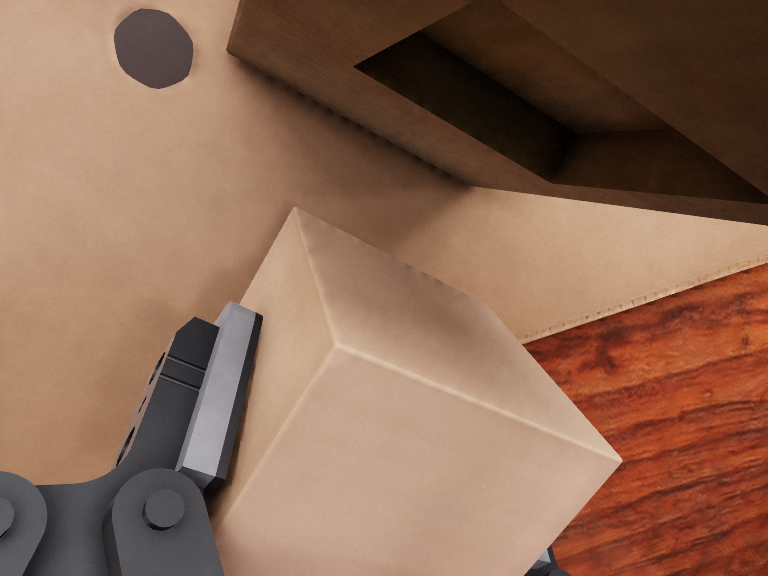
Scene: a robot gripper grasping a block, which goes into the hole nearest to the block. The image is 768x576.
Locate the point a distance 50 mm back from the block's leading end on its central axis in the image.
[316, 495]

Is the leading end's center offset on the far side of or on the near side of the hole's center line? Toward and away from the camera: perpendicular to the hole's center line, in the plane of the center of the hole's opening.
Far side

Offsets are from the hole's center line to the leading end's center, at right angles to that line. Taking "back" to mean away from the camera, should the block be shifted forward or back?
forward

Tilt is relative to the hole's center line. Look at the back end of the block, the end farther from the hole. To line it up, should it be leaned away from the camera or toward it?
Toward it

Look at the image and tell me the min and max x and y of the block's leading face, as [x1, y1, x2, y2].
[293, 205, 625, 461]

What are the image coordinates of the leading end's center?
[438, 316]

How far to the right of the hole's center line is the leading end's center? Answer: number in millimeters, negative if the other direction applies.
-0.4

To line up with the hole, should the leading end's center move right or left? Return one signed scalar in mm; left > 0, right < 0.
-0.4

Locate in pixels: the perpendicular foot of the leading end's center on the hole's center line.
[439, 318]

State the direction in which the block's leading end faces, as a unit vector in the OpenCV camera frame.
[0.52, -0.81, -0.26]

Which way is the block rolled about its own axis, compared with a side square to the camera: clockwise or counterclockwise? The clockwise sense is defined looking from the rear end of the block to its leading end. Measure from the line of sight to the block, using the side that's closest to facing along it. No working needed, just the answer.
Clockwise

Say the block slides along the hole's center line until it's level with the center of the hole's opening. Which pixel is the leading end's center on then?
[528, 127]

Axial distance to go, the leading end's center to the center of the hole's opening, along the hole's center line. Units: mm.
40.7 mm

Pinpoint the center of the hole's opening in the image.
[531, 124]

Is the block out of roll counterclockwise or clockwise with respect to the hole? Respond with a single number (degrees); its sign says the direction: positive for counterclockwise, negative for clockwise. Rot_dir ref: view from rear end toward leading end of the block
-2

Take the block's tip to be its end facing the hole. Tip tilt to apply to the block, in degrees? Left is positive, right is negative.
+9°

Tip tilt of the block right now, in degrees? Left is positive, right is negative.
-9°
